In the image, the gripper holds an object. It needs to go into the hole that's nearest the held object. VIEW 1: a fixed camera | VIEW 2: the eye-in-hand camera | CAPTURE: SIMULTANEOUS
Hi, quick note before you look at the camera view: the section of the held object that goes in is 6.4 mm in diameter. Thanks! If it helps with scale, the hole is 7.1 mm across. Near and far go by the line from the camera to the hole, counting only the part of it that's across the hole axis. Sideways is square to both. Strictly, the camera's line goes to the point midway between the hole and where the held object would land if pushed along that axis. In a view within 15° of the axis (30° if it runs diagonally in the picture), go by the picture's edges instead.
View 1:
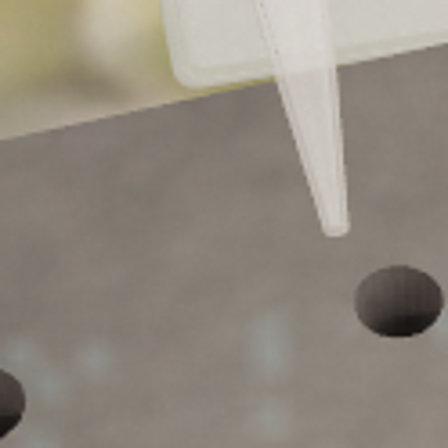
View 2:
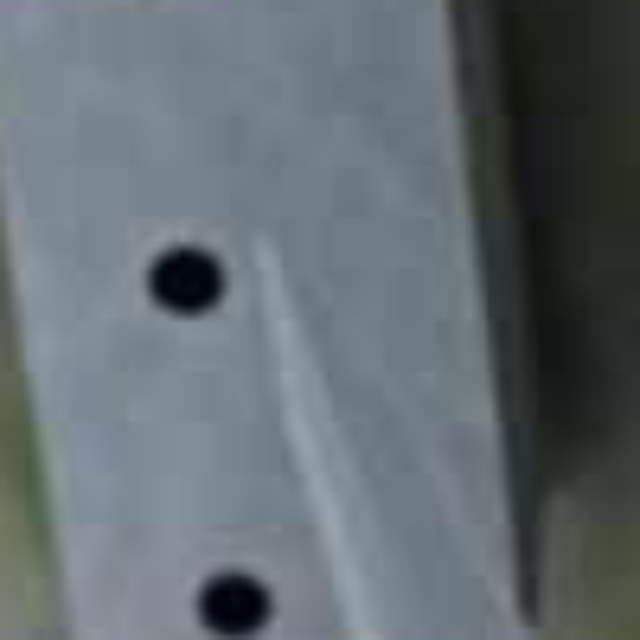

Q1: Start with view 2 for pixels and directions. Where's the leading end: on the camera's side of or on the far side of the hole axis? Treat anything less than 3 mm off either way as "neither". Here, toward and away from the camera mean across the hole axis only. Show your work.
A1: View 2: leading end at [274, 245], hole at [186, 281]
View 1: leading end at [336, 229], hole at [398, 301]
Let g be the gap along the axis, d the offset away from view 2's camera, and s the offset to the right in view 2
s ≈ 6.2 mm
In view 2 it looks -5.4 mm out along the axis: 0.46 g + 0.89 d - 0.02 s = -5.4
In view 1 it looks 6.0 mm out along the axis: 0.59 g - 0.15 d + 0.8 s = 6.0
Solving: g = 0.2 mm, d = -6.0 mm
So: camera's side

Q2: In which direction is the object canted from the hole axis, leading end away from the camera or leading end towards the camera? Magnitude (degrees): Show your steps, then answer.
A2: Leading end at [274, 245]
50 mm back along its center line: [375, 487]
If it were straight, that would be at [172, 547]
The difference has a component of 101.5 px towards the camera
At about 12.43 px/mm, that's 101.5 / 12.43 = 8.2 mm
Its rear end leans asin(8.2 / 50) = 9° that way, so its leading end points away from the camera
So: away, 9 degrees

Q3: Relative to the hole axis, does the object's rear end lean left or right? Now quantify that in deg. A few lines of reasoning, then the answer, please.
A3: Leading end at [274, 245]
50 mm back along its center line: [375, 487]
If it were straight, that would be at [172, 547]
The difference has a component of 171.0 px right
At about 13.81 px/mm, that's 171.0 / 13.81 = 12.4 mm
Its rear end leans asin(12.4 / 50) = 14° that way, so its leading end points left
So: right, 14 degrees
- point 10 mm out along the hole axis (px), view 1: [396, 224]
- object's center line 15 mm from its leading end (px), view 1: [306, 74]
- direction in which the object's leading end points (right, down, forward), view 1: [0.09, 0.80, 0.59]
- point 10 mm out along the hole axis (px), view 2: [166, 333]
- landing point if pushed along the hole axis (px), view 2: [274, 244]
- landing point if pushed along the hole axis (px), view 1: [336, 232]
